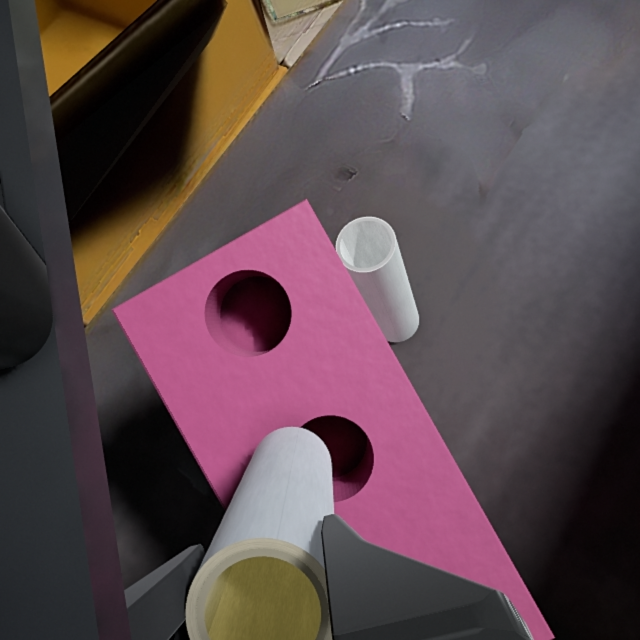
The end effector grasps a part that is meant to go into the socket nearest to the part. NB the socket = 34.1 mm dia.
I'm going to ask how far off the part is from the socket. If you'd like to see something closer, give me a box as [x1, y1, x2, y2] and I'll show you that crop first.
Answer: [180, 320, 460, 600]
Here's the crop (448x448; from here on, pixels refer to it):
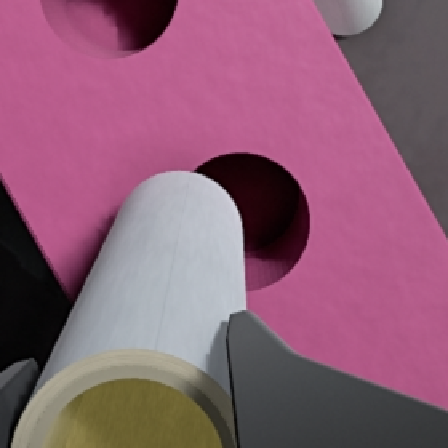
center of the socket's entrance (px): (240, 222)
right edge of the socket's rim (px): (310, 222)
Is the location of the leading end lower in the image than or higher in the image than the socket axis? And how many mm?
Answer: 1 mm higher
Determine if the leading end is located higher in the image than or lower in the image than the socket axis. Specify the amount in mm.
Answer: 1 mm higher
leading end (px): (178, 234)
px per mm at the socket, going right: 4.1
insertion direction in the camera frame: [0.00, 0.00, 1.00]
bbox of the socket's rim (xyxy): [170, 152, 310, 291]
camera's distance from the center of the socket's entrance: 24.9 cm
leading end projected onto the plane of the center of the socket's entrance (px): (181, 219)
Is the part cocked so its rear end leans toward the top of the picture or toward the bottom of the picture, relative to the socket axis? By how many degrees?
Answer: 0.9° down
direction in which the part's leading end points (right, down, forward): [0.00, -0.02, 1.00]
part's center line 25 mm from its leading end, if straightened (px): (172, 263)
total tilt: 0.9°
